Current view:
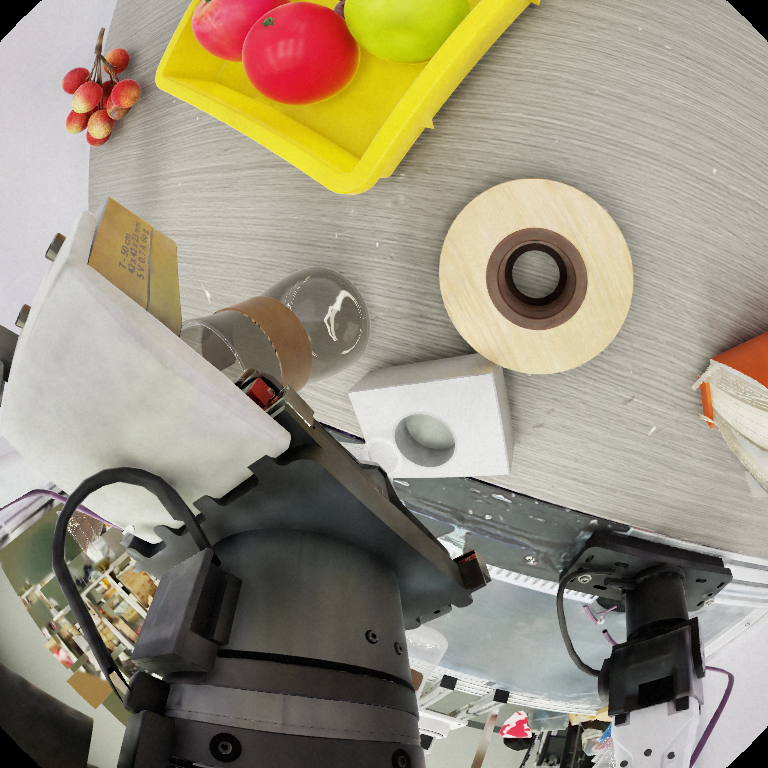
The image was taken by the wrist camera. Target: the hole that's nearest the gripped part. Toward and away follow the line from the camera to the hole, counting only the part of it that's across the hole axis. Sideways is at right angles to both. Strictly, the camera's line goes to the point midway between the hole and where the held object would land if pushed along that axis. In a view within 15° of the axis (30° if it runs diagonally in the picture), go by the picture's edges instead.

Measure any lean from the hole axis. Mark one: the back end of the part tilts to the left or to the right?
left

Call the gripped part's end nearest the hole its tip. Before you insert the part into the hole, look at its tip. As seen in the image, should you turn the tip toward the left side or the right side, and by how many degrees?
The left side, 10 degrees

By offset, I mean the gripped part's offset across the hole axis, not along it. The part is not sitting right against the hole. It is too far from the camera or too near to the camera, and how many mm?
Too far from the camera, by 26.3 mm.

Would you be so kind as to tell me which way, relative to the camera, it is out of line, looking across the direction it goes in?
Away from the camera

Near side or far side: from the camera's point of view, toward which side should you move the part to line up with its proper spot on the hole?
Near side

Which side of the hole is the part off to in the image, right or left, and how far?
Left, 19.8 mm

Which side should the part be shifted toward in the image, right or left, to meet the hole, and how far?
Right, 19.8 mm

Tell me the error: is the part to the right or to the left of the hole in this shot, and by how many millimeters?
To the left, 19.8 millimeters

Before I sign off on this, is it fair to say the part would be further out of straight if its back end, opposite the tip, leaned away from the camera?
No

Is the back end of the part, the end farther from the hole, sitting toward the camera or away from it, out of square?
Toward the camera
